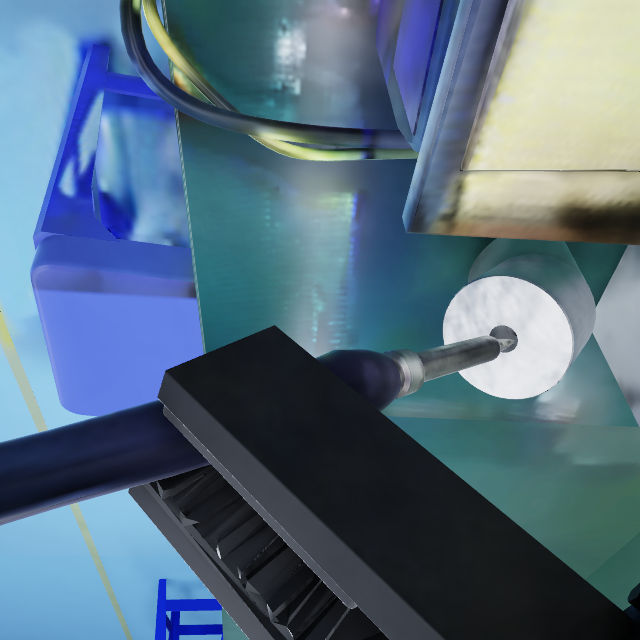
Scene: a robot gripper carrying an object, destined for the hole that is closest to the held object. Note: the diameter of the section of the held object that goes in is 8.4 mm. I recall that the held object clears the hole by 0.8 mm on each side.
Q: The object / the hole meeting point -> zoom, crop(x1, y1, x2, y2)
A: crop(470, 300, 590, 420)
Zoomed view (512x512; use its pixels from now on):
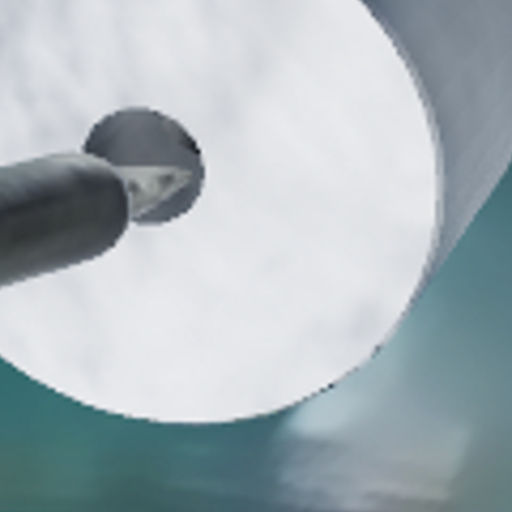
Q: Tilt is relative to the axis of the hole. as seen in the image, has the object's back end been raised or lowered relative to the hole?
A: it's been raised.
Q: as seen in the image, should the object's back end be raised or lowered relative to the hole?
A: it should be lowered.
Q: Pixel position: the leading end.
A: (187, 175)
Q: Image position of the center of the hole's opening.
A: (142, 166)
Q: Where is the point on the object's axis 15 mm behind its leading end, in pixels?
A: (89, 202)
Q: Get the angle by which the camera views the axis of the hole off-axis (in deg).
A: 26
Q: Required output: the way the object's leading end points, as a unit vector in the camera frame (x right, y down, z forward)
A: [0.73, -0.11, 0.68]
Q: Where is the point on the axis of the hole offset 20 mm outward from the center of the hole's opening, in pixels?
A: (56, 247)
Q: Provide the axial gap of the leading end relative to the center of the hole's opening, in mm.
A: 1.5
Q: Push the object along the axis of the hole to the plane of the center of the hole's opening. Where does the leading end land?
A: (192, 169)
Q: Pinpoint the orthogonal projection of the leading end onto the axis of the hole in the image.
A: (136, 172)
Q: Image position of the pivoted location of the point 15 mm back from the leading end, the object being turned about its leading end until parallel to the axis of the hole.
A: (125, 236)
